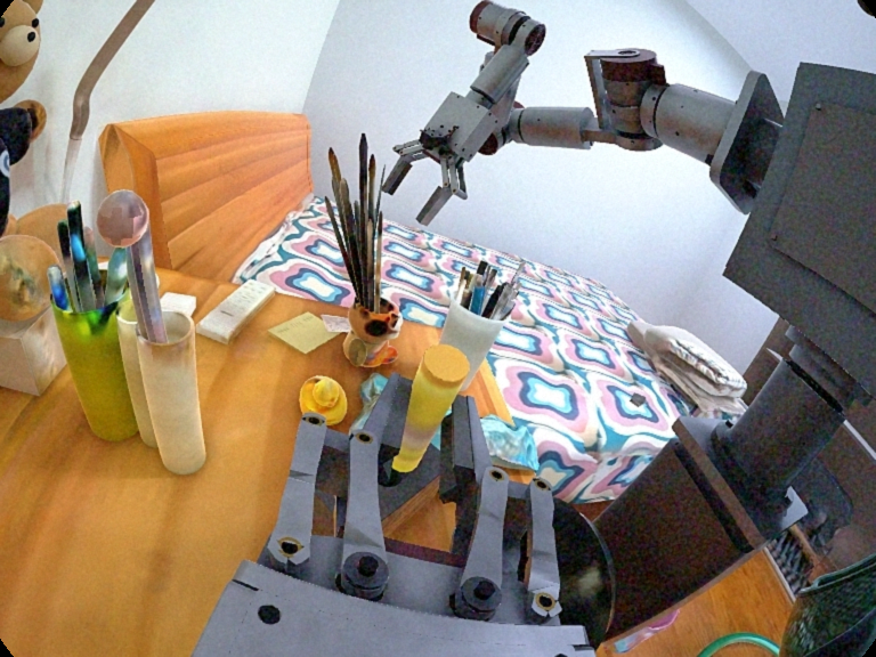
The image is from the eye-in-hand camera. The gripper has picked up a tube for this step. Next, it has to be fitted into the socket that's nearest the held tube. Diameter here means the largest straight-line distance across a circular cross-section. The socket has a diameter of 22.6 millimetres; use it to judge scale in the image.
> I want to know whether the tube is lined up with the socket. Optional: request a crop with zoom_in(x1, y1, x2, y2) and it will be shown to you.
zoom_in(300, 320, 490, 510)
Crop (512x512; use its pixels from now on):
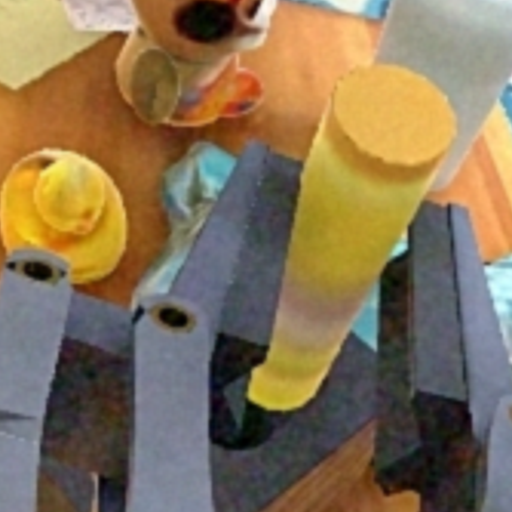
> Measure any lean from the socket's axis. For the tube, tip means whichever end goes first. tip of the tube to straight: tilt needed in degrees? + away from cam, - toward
-15°
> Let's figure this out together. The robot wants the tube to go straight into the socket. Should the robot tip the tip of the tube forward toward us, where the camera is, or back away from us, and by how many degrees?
Forward toward us, 15 degrees.
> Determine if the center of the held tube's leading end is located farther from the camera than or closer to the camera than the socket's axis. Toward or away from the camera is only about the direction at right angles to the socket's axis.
farther
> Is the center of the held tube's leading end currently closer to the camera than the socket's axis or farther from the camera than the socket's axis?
farther
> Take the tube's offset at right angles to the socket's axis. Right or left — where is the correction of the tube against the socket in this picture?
Left
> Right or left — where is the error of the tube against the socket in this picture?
Right
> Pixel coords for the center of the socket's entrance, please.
(232, 414)
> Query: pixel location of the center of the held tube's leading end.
(276, 370)
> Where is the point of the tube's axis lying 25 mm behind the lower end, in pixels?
(297, 325)
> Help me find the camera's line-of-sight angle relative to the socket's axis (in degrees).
39
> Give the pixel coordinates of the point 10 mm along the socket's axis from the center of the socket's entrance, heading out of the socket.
(241, 391)
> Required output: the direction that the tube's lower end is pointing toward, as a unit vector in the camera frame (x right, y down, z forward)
[-0.27, 0.69, 0.67]
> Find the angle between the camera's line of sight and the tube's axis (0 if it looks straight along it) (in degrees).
27
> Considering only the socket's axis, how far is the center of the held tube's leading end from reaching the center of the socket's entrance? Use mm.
17.8 mm
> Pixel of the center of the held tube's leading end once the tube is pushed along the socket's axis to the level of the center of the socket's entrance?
(258, 411)
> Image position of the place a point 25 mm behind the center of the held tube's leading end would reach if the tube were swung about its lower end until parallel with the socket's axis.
(304, 305)
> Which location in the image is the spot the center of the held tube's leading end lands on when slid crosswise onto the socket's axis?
(248, 372)
